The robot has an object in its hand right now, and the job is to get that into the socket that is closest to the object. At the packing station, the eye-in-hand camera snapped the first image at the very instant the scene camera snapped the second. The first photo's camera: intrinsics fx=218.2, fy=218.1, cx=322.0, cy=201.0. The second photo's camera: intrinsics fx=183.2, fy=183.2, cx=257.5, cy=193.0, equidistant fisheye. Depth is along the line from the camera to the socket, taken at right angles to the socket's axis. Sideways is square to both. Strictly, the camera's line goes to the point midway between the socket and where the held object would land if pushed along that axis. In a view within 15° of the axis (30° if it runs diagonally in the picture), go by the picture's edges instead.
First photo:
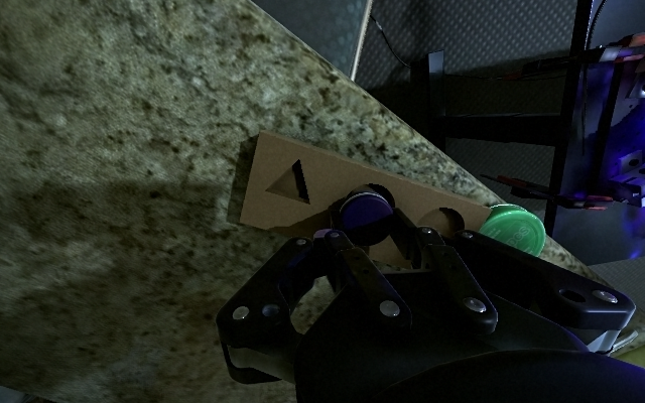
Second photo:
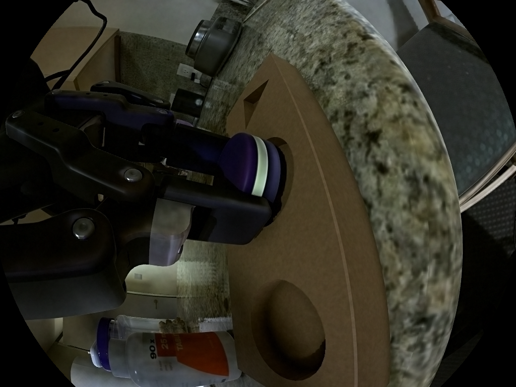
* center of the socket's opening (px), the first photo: (368, 209)
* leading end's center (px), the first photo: (363, 214)
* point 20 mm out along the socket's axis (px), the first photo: (375, 220)
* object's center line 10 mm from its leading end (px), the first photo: (365, 220)
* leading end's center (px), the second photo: (254, 182)
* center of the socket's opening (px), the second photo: (262, 181)
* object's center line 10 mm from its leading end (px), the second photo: (234, 177)
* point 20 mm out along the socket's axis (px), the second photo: (219, 170)
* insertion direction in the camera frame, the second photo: [0.85, 0.18, 0.50]
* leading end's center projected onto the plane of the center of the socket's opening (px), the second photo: (255, 182)
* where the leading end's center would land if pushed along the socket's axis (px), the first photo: (363, 214)

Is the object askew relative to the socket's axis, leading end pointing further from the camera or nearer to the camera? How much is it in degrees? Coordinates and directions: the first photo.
0°

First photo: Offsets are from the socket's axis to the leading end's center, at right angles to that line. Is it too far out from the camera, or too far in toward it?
Too far out from the camera, 1.8 mm.

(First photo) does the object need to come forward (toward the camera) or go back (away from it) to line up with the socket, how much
forward, 1.8 mm

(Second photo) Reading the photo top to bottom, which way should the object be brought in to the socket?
Toward the top

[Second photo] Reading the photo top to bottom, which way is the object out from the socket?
Toward the bottom
